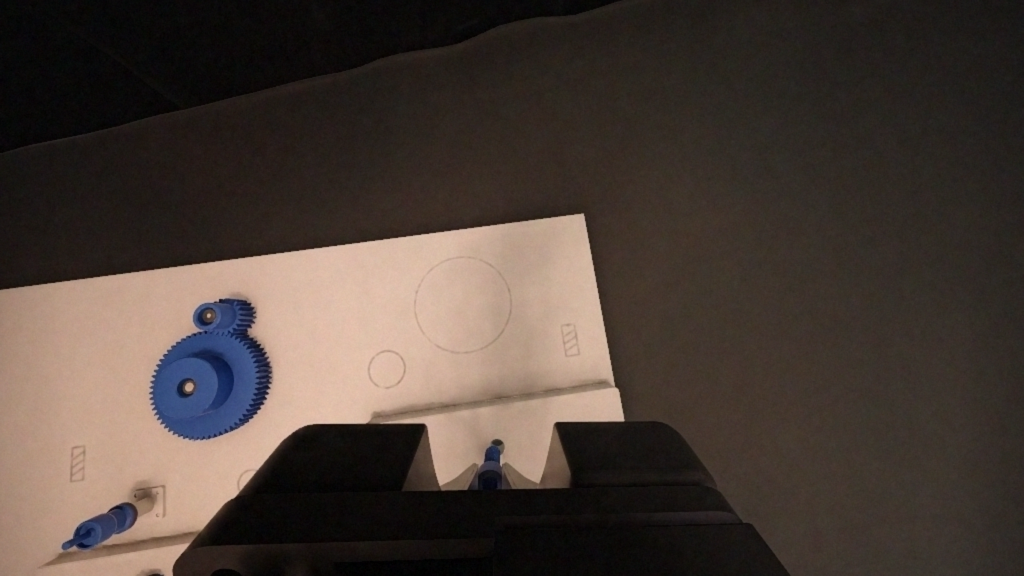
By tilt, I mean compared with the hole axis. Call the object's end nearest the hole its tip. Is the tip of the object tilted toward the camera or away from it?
toward
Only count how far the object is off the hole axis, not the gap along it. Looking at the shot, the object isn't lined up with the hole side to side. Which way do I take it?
Right
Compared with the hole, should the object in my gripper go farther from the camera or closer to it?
It should go closer to the camera.
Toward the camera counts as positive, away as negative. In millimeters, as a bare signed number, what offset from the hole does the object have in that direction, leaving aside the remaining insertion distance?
-1.6
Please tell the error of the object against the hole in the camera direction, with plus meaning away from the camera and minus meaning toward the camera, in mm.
+1.6 mm
